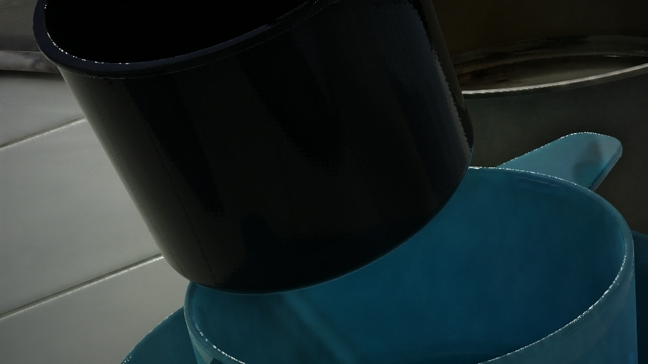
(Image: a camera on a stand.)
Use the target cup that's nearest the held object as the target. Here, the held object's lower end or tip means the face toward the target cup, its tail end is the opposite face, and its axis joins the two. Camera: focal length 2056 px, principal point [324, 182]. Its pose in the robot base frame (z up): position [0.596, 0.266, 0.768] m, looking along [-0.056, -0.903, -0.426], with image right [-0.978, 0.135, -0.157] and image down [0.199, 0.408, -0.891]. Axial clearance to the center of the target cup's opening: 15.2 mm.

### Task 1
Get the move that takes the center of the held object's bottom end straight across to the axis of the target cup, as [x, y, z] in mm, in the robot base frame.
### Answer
[-14.8, 12.5, 0.0]
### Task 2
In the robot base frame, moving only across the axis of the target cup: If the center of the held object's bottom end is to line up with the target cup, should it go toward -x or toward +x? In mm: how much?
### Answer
-x, 14.8 mm
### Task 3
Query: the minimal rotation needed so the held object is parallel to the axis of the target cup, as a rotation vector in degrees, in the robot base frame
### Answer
[7, -12, 0]
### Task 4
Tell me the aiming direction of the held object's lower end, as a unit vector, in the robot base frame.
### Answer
[-0.21, -0.12, -0.97]
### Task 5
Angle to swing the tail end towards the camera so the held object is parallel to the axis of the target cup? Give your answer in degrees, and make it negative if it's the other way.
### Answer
-8
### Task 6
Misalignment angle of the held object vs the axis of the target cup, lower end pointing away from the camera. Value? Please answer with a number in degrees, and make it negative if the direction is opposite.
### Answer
8
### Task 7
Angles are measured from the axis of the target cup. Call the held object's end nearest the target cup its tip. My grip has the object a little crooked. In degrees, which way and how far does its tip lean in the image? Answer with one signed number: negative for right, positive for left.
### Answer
-11°
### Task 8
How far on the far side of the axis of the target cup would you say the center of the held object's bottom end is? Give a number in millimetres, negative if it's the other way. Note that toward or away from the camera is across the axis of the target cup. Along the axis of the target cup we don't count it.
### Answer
11.3
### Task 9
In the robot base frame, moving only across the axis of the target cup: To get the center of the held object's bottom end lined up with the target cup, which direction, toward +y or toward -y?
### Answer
+y
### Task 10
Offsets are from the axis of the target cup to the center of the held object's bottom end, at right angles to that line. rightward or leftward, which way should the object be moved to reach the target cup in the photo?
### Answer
rightward
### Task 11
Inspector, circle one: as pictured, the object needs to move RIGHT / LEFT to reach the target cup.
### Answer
Right
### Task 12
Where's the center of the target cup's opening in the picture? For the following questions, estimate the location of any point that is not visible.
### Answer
[407, 266]
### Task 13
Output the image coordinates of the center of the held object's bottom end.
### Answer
[318, 191]
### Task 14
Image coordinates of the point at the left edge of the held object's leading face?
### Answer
[168, 243]
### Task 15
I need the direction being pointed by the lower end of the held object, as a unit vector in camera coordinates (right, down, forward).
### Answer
[0.34, 0.77, 0.54]
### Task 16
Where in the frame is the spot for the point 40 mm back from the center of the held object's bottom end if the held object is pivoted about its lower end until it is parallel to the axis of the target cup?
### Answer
[287, 16]
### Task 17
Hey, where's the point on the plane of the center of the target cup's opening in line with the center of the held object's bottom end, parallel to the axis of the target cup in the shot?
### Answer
[329, 254]
